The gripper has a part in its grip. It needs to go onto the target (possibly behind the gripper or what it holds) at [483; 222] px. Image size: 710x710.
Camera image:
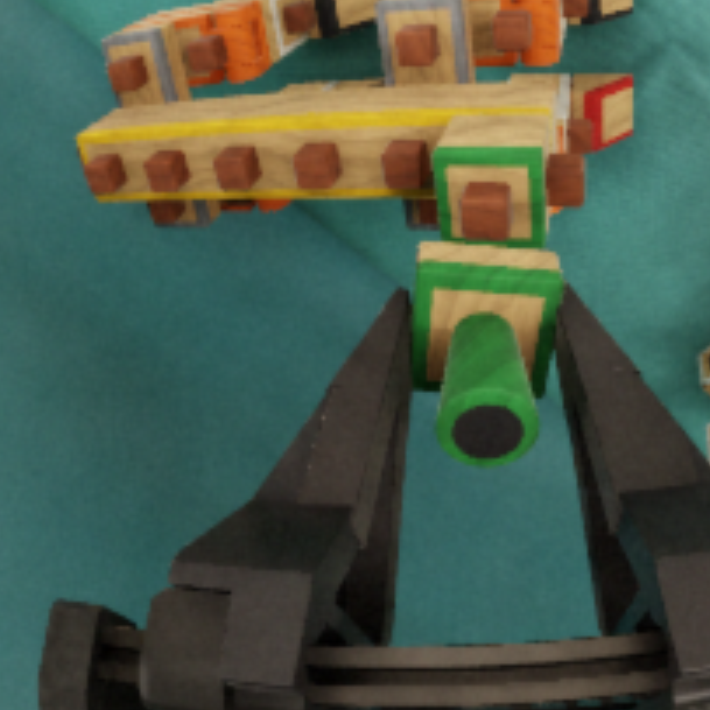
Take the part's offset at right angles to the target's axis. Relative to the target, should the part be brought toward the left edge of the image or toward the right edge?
It should be brought toward the left edge.

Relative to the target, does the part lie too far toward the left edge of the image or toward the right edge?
It lies too far toward the right edge.

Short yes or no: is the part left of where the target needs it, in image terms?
No

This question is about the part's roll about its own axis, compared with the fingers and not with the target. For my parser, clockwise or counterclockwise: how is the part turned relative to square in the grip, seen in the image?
clockwise

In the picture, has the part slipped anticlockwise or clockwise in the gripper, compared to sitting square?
clockwise

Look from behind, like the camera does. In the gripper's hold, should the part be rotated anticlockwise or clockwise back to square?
It should be rotated anticlockwise by 9 degrees.

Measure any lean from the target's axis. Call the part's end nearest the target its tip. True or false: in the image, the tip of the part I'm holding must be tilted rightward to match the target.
True

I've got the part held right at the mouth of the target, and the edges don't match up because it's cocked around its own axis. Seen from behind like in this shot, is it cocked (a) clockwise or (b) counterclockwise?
a

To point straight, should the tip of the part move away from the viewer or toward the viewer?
toward

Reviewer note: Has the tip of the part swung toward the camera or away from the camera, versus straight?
The tip has swung 10° away from the camera.

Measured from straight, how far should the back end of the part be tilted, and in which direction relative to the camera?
10°, away from the camera

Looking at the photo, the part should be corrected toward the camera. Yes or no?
Yes
